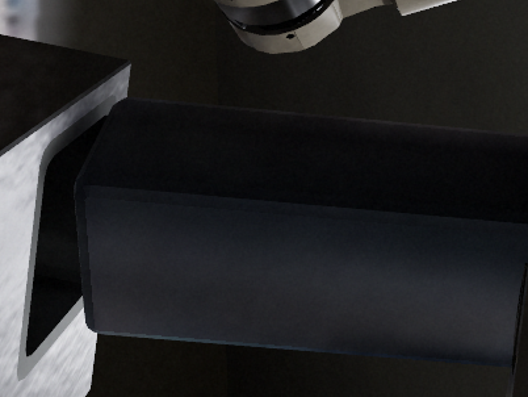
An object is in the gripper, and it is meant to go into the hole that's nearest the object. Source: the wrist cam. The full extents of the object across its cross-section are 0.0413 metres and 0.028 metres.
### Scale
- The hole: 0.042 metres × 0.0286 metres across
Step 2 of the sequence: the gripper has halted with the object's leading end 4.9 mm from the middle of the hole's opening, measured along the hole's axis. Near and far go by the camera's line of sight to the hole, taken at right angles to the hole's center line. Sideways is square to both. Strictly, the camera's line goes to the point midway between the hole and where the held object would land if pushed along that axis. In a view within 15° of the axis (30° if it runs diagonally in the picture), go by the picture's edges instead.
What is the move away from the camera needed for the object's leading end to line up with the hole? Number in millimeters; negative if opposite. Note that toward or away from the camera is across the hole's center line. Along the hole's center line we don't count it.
1.7

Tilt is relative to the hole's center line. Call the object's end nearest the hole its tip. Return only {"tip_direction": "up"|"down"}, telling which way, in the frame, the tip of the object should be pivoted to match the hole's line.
{"tip_direction": "up"}

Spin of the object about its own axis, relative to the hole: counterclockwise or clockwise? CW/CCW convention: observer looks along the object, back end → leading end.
Counterclockwise

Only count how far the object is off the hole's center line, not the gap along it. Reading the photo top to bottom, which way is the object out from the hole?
Toward the top

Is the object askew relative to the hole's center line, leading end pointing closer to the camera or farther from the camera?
Closer

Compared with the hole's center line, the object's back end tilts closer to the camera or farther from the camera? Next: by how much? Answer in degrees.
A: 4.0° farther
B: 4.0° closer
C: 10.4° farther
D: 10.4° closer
A

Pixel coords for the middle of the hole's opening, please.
[70, 230]

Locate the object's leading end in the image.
[97, 212]

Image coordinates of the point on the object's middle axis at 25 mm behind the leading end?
[220, 223]

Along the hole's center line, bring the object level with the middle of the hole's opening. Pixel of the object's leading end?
[74, 207]

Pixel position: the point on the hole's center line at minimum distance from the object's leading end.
[93, 235]
